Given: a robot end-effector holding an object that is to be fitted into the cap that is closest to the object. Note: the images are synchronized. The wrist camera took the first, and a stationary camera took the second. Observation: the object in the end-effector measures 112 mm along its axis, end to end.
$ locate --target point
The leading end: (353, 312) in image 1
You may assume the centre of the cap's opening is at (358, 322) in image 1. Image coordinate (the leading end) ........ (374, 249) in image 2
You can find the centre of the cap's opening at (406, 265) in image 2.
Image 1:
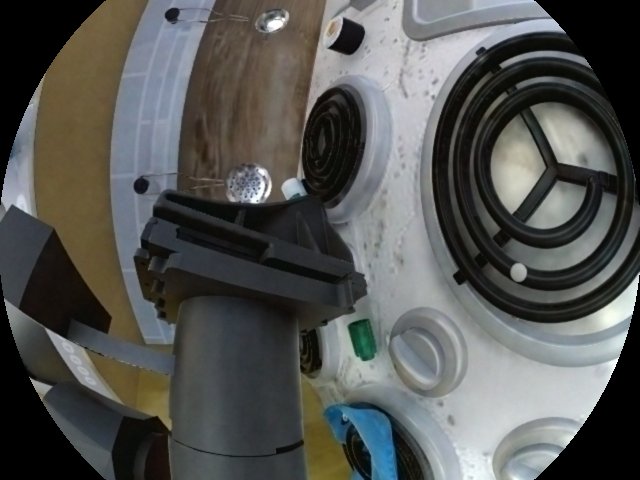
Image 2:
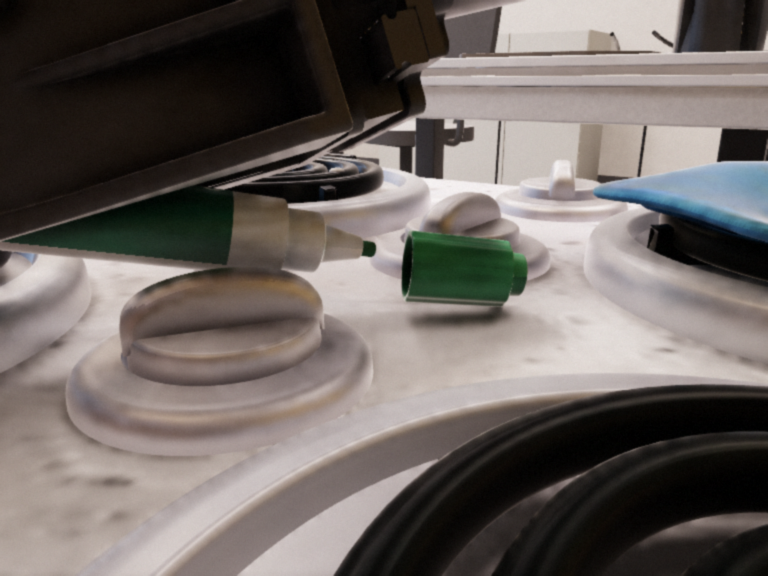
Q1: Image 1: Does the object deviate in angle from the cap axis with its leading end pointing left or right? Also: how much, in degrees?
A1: 12° right

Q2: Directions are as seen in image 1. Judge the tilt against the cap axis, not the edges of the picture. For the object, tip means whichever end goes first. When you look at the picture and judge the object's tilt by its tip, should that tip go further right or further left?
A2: The tip should go further left.

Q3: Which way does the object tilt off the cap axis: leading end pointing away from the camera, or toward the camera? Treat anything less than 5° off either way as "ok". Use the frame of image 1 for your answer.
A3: toward

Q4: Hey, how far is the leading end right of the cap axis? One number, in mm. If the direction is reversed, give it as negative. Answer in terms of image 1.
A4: -2

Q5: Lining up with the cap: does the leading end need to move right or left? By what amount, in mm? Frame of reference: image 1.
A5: 2 mm right

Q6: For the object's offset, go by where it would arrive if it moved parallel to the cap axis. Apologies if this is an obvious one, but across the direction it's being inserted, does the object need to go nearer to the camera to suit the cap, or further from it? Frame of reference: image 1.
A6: further

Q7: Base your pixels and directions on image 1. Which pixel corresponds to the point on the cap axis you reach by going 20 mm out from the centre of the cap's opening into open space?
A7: (351, 294)

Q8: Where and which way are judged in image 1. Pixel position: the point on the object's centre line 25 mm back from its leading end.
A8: (337, 279)

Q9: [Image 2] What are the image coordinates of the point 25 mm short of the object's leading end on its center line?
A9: (266, 236)

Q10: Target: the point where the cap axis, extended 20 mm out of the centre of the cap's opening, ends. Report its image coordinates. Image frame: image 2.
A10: (320, 258)

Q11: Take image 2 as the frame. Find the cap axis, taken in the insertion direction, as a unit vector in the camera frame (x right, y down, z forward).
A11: [0.99, 0.08, 0.12]

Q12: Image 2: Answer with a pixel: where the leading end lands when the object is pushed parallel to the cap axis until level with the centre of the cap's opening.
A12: (407, 252)

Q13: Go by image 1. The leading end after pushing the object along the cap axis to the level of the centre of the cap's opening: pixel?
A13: (356, 323)

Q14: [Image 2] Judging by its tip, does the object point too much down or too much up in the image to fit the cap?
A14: down

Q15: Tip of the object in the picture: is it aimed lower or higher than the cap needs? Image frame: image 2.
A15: lower
